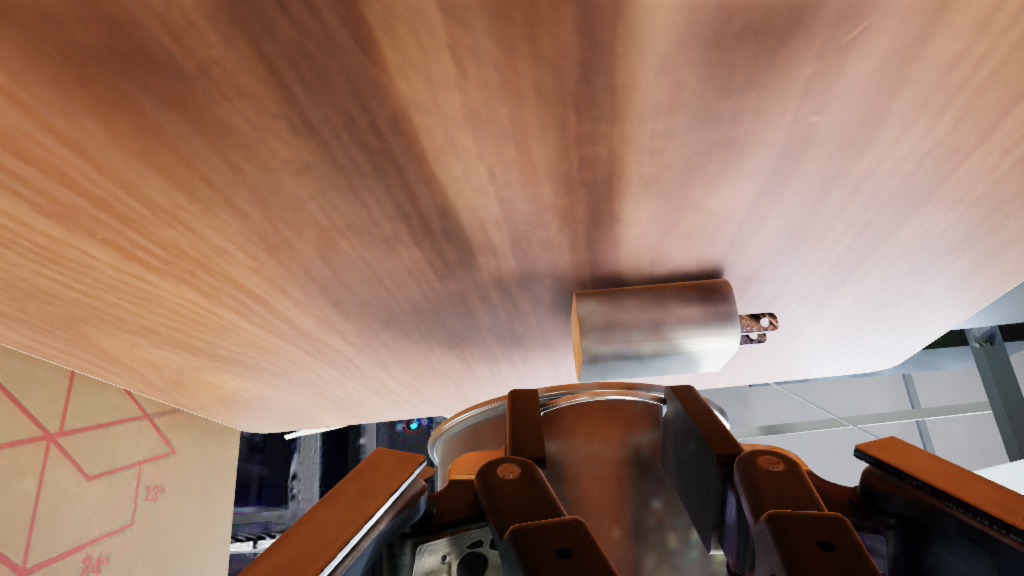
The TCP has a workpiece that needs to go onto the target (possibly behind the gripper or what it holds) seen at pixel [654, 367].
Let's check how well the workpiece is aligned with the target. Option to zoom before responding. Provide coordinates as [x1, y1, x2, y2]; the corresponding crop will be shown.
[300, 26, 850, 576]
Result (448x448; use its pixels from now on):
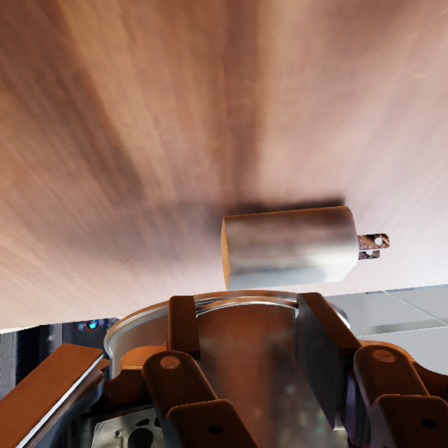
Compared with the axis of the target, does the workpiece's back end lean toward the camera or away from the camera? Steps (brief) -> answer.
If it were straight, the workpiece would be seen about 81° from end-on
It's seen about 72° from end-on
Its back end leans 81 - 72 = 9° toward the camera, so its leading end points away from the camera
Final answer: toward
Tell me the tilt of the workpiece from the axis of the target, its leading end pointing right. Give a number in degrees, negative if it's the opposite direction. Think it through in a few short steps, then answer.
Leading end at (225, 337)
20 mm back along its center line: (230, 388)
If it were straight, that would be at (231, 389)
The difference has a component of 0.0 px right
At about 2.61 px/mm, that's 0.0 / 2.61 = 0.0 mm
Its back end leans asin(0.0 / 20) = 0° that way
Final answer: 0
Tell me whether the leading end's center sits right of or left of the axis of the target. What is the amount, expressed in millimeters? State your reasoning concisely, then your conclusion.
Leading end at (225, 337), target at (288, 278)
Gap along the axis ≈ 18.3 mm
Pushed straight on, it lands at (220, 292)
Its miss has a component of 69.2 px left
Scale that way ≈ 2.52 px/mm
Offset = 69.2 / 2.52 = 27.5 mm
Final answer: left, 27.5 mm
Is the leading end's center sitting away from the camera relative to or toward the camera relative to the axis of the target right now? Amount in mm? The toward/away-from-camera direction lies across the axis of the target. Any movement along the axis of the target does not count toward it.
away, 10.1 mm
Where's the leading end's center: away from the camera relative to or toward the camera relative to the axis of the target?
away
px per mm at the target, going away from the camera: 0.7
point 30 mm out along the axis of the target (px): (300, 357)
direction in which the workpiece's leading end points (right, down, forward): [-0.05, -0.86, 0.51]
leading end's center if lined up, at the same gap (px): (295, 325)
